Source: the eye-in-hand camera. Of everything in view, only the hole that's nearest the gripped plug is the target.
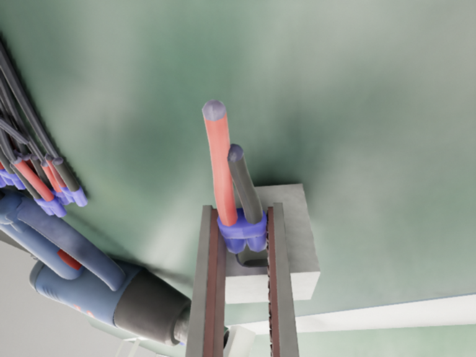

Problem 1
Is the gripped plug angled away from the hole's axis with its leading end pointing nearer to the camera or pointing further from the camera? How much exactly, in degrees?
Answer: 2.7° further
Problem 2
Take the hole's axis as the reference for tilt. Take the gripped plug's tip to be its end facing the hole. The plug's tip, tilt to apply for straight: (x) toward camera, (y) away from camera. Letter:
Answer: x
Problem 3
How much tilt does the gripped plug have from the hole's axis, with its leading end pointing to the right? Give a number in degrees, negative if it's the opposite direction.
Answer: 1.5
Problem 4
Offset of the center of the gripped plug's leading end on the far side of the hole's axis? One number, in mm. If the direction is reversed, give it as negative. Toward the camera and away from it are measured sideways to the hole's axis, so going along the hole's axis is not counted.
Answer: 4.4
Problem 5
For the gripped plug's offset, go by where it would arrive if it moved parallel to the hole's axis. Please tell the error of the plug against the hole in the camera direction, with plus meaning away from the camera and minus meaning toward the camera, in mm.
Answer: +4.4 mm
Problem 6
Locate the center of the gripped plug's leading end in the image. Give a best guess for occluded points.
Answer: (246, 244)
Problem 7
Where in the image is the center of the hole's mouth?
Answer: (260, 253)
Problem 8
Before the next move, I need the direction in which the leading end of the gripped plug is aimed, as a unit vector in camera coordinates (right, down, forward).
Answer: [0.10, 0.57, 0.81]
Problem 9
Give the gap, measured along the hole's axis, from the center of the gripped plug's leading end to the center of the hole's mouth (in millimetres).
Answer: 1.3
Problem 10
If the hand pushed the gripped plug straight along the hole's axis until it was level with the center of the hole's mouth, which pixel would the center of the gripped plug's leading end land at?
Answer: (247, 245)
